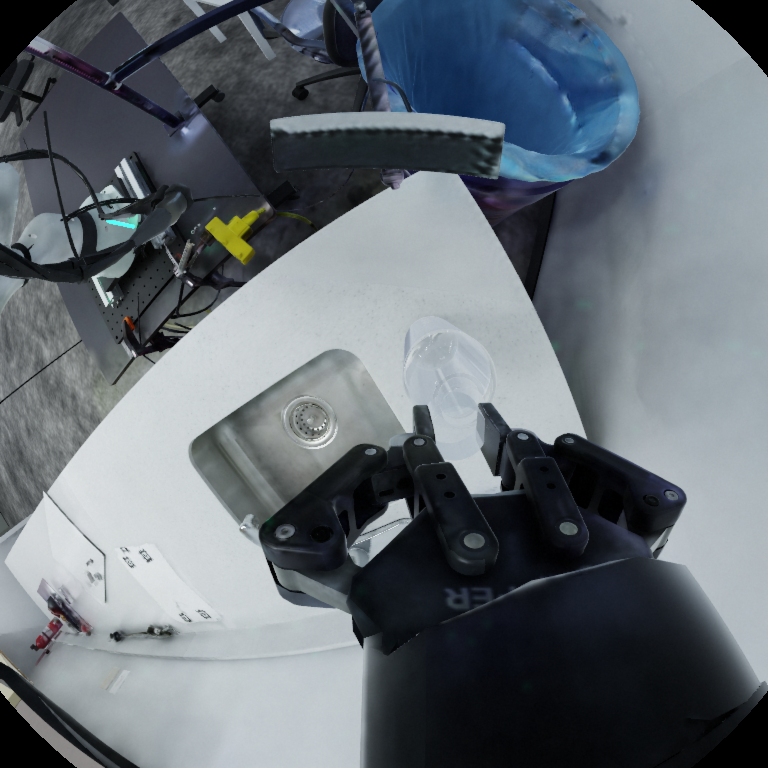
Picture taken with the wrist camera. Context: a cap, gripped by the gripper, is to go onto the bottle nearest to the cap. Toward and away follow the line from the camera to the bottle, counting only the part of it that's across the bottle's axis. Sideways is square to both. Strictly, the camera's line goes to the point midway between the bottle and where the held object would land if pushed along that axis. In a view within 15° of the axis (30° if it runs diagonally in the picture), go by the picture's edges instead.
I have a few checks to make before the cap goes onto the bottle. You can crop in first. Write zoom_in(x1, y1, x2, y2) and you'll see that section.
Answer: zoom_in(360, 340, 520, 500)
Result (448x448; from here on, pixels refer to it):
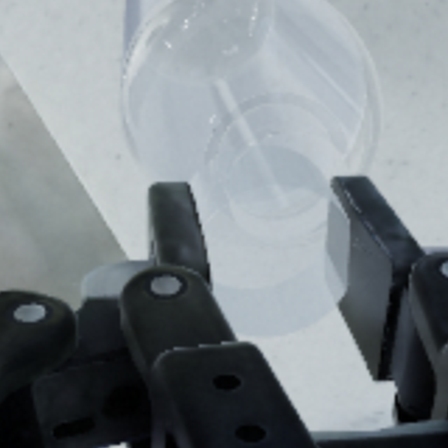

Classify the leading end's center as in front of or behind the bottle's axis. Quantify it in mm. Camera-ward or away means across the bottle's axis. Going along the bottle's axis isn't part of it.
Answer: In front, 5.2 mm

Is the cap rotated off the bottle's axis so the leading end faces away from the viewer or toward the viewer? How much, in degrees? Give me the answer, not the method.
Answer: Toward, 6.4°

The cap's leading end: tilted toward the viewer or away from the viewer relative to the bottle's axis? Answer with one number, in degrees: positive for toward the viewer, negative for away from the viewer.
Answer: +6.4

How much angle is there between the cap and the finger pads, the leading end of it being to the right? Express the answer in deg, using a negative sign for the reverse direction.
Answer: +0.7

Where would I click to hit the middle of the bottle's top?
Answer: (278, 166)

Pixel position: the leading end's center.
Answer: (256, 219)

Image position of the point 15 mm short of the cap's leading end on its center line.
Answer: (270, 258)

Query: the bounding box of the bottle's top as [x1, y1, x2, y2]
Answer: [204, 93, 350, 235]

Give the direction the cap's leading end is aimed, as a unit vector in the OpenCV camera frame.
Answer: [0.02, -0.35, 0.94]

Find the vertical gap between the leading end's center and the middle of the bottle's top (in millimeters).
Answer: 37.1 mm

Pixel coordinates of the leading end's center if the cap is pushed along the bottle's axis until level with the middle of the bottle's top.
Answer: (236, 160)

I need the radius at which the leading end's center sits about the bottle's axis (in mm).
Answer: 9.7 mm
